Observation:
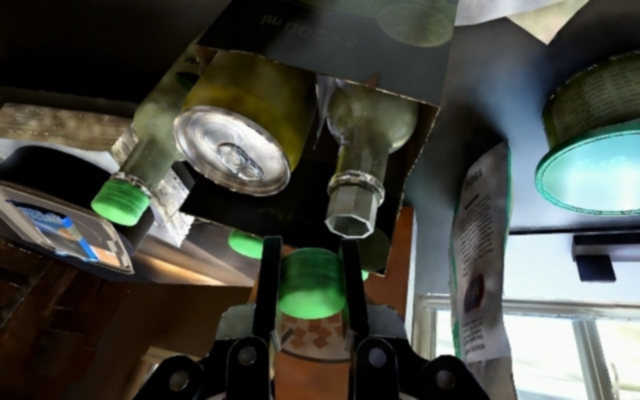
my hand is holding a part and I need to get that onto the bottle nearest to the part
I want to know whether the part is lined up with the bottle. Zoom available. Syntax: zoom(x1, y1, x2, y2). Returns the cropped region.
zoom(210, 170, 380, 340)
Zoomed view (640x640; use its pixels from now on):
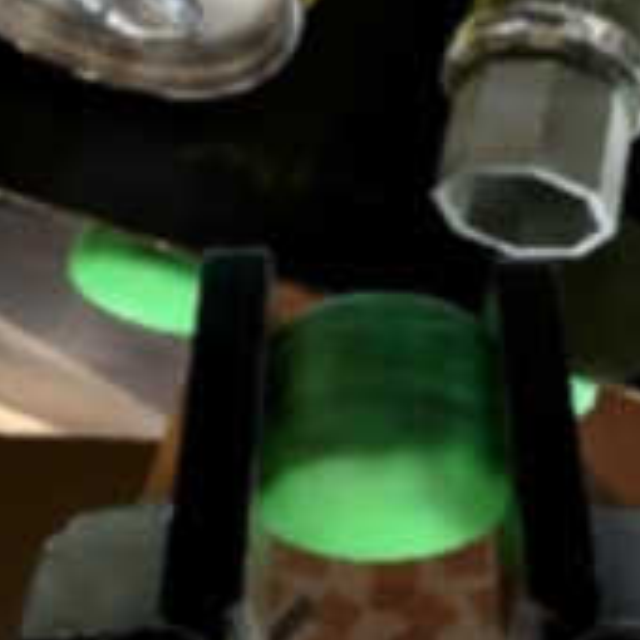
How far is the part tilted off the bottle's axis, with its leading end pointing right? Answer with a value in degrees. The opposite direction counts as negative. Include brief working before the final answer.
Leading end at (380, 354)
10 mm back along its center line: (380, 442)
If it were straight, that would be at (356, 446)
The difference has a component of 23.1 px right
At about 10.02 px/mm, that's 23.1 / 10.02 = 2.3 mm
Its rear end leans asin(2.3 / 10) = 13° that way, so its leading end points left
Answer: -13
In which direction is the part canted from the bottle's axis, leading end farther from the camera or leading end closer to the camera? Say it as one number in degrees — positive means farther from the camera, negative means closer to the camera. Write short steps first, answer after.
If it were straight, the part would be seen about 69° from end-on
It's seen about 58° from end-on
Its rear end leans 69 - 58 = 11° closer to the camera, so its leading end points farther from the camera
Answer: 11
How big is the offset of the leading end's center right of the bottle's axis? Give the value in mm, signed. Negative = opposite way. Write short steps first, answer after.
Leading end at (380, 354), bottle at (522, 214)
Gap along the axis ≈ 19.0 mm
Pushed straight on, it lands at (420, 199)
Its miss has a component of 102.7 px left
Scale that way ≈ 8.91 px/mm
Offset = 102.7 / 8.91 = 11.5 mm
Answer: -11.5
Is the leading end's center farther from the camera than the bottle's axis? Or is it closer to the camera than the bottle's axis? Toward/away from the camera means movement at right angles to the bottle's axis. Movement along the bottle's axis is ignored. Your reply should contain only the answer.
Farther
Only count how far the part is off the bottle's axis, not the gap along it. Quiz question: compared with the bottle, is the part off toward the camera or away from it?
Away from it
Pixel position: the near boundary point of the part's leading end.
(386, 283)
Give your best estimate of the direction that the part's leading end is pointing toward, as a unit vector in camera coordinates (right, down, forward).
[-0.02, -0.73, 0.68]
